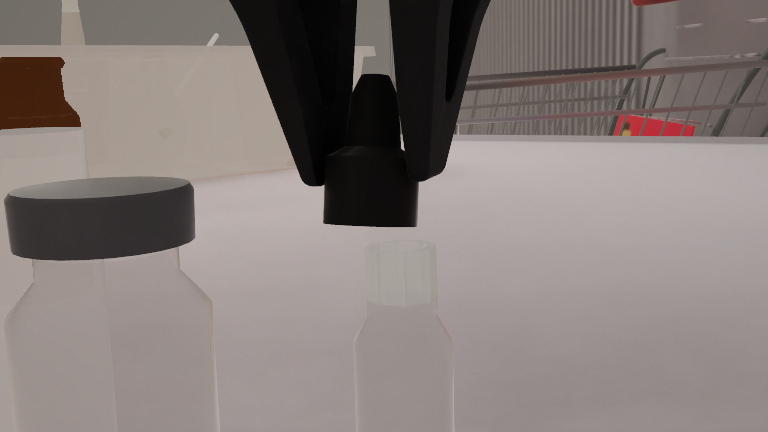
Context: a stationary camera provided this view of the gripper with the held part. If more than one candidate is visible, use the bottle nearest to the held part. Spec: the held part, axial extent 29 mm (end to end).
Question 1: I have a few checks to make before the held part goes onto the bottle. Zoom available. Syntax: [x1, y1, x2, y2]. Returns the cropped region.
[230, 30, 480, 280]
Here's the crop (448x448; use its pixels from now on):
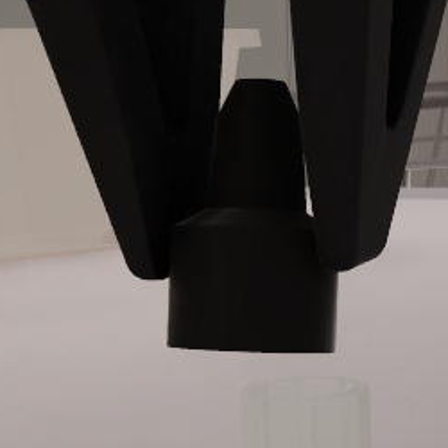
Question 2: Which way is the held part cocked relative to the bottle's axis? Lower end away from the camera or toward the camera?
toward
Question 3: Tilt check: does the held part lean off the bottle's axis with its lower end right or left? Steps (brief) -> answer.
Lower end at (251, 350)
20 mm back along its center line: (255, 166)
If it were straight, that would be at (245, 165)
The difference has a component of 9.4 px right
At about 9.29 px/mm, that's 9.4 / 9.29 = 1.0 mm
Its top leans asin(1.0 / 20) = 3° that way, so its lower end points left
=> left
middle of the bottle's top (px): (304, 386)
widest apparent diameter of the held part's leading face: 167 px
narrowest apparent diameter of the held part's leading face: 5 px
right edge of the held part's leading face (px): (335, 352)
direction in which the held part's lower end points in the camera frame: [-0.02, 1.00, 0.02]
